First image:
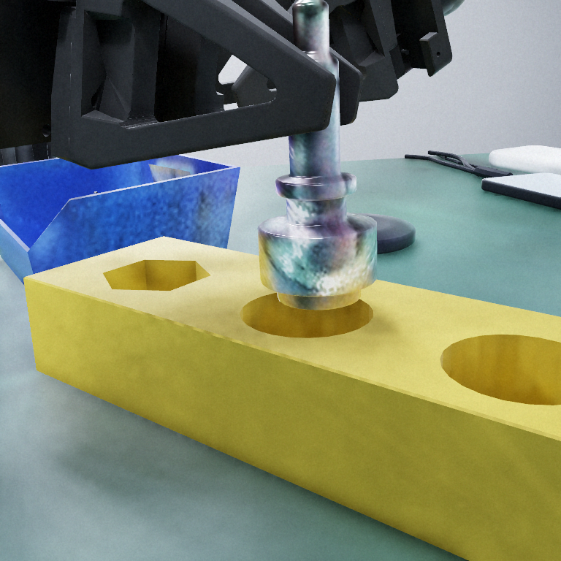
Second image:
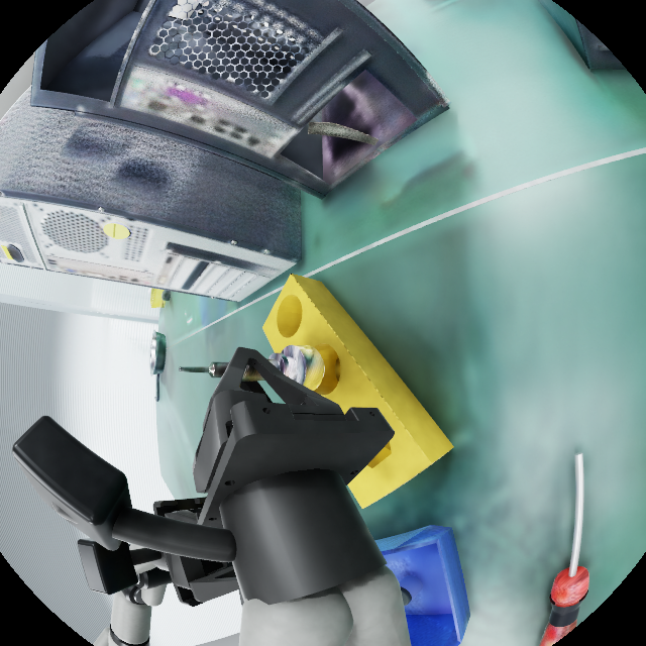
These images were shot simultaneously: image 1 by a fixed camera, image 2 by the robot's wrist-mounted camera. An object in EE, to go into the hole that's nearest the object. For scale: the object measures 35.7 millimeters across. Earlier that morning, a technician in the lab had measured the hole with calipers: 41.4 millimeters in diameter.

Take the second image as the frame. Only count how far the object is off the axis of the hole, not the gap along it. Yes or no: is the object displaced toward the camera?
No
